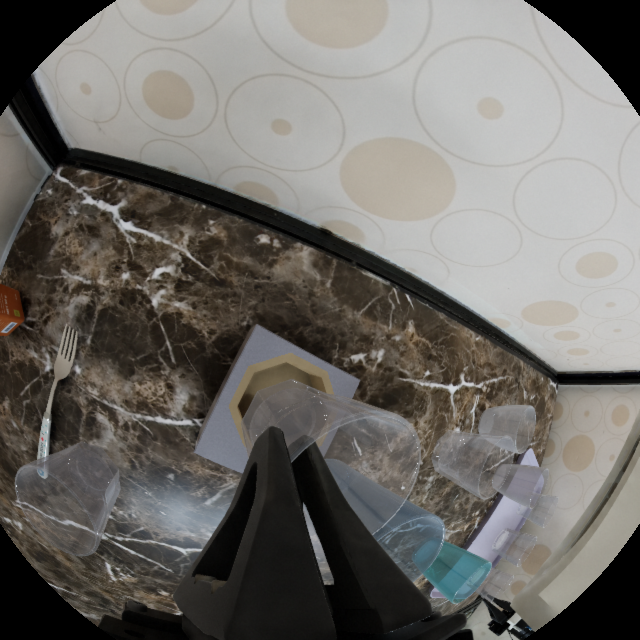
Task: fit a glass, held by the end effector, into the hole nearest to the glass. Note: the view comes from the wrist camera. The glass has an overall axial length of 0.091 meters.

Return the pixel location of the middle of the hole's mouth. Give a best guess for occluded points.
[286, 409]
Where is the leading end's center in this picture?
[286, 422]
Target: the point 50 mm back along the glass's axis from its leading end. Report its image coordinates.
[315, 455]
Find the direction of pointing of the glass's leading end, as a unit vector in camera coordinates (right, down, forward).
[-0.44, -0.04, 0.90]
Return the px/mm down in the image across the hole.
1.3
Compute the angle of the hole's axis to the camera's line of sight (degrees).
18 degrees
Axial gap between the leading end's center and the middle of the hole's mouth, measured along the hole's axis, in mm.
7 mm
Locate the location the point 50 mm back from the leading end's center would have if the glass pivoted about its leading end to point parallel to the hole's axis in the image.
[307, 445]
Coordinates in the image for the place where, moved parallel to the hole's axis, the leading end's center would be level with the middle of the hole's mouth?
[284, 419]
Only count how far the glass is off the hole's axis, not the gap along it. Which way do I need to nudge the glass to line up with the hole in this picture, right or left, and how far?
Right, 2 mm
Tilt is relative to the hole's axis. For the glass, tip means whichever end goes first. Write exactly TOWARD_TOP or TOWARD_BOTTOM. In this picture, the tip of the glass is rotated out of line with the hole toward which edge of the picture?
TOWARD_TOP
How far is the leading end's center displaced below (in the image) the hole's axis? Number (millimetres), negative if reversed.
+8
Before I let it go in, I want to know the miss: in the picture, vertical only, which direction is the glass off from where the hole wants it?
Down
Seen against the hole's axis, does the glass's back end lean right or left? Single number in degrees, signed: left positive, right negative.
-6
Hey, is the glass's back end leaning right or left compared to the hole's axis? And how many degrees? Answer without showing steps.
Right, 6 degrees
